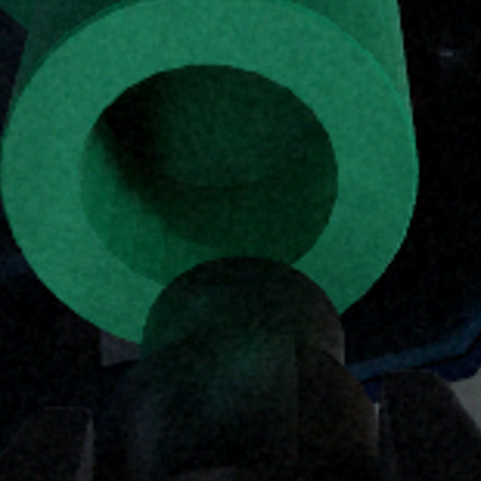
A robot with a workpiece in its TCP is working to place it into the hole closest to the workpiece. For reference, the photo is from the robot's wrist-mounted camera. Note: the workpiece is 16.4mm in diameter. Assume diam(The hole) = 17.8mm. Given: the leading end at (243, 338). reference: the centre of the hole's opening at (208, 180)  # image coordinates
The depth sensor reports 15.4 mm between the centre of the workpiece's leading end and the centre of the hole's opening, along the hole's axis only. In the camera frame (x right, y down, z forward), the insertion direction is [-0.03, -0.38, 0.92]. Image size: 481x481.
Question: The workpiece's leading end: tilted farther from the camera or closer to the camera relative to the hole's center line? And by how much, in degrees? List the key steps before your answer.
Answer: If it were straight, the workpiece would be seen about 34° from end-on
It's seen about 33° from end-on
Its back end leans 34 - 33 = 1° closer to the camera, so its leading end points farther from the camera
Final answer: Farther, 1 deg
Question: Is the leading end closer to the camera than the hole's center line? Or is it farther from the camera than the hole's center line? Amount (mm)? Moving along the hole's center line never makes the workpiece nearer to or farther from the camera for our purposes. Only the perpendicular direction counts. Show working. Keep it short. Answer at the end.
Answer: Leading end at (243, 338), hole at (208, 180)
Gap along the axis ≈ 15.4 mm
Pushed straight in, it lands at (246, 212)
Its miss has a component of 30.2 px farther from the camera
Scale that way ≈ 12.62 px/mm
Offset = 30.2 / 12.62 = 2.4 mm
Final answer: Farther, 2.4 mm
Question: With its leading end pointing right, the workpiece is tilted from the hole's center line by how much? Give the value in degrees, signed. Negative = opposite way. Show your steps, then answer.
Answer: Leading end at (243, 338)
10 mm back along its center line: (239, 433)
If it were straight, that would be at (240, 435)
The difference has a component of 0.7 px left
At about 17.21 px/mm, that's 0.7 / 17.21 = 0.0 mm
Its back end leans asin(0.0 / 10) = 0° that way
Final answer: 0
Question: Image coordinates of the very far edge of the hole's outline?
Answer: (204, 292)
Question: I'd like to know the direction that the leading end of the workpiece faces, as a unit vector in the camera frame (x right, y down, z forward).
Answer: [-0.03, -0.37, 0.93]
